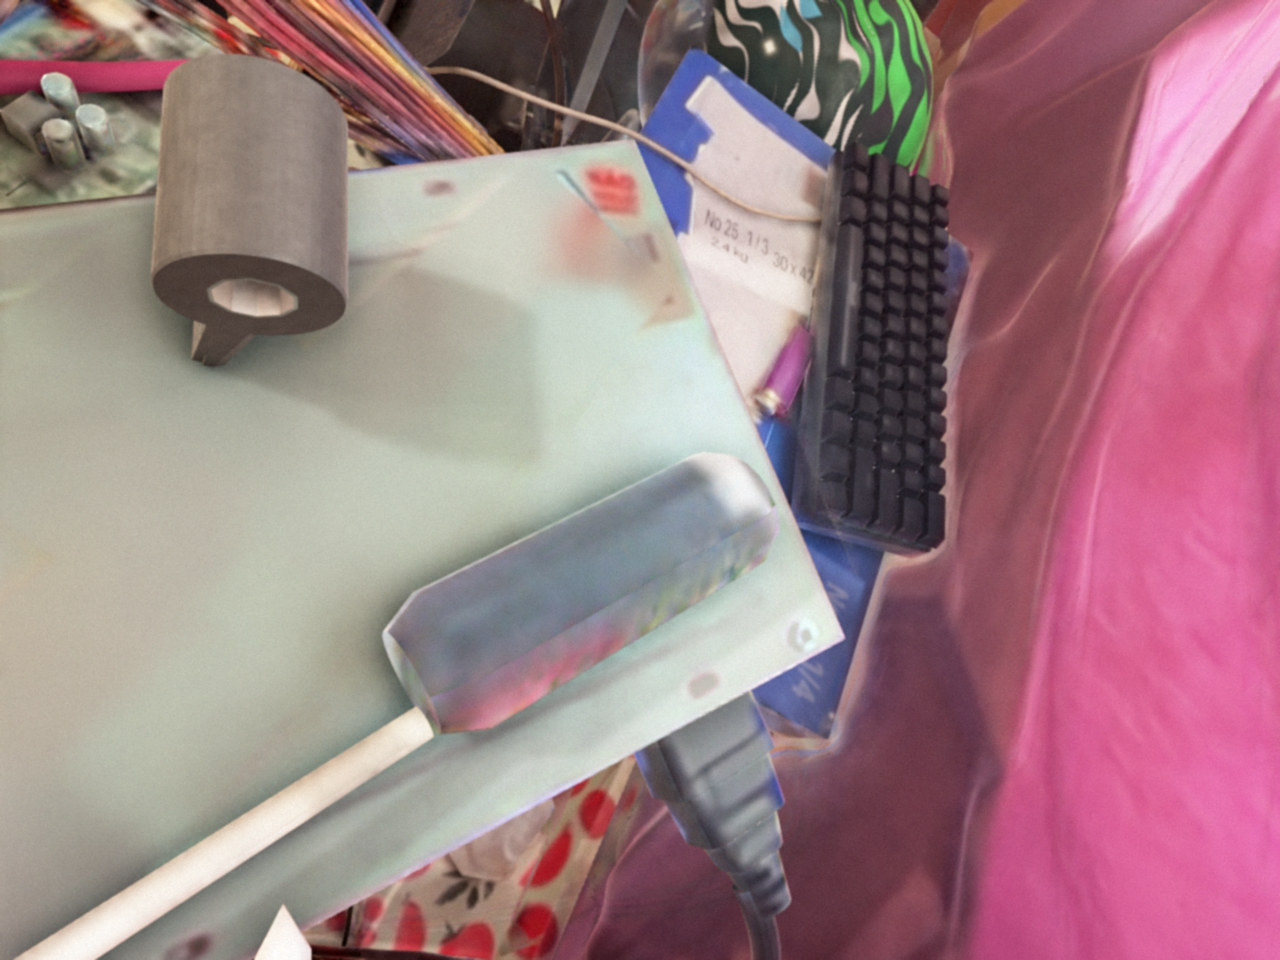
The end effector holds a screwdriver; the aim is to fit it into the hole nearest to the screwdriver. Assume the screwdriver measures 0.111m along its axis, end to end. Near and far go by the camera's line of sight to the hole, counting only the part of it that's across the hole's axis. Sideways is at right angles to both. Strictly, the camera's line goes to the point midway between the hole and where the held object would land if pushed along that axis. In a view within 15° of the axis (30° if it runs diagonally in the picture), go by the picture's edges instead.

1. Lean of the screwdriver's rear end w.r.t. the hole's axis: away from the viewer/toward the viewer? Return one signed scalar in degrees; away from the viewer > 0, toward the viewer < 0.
2

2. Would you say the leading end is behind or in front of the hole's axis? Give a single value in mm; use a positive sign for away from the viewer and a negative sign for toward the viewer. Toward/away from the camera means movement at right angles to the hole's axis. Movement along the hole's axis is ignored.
-4.4

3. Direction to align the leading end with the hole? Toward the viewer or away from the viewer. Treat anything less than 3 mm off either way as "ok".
away

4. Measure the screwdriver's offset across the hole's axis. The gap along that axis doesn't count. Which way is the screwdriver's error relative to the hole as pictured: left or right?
Right

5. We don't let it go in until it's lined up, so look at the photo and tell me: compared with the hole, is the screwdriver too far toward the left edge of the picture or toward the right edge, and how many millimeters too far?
Toward the right edge, 4.6 mm
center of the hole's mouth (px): [253, 298]
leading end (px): [283, 904]
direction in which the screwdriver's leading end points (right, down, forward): [-0.08, -0.98, 0.20]

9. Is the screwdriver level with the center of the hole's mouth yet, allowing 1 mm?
no
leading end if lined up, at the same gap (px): [233, 904]
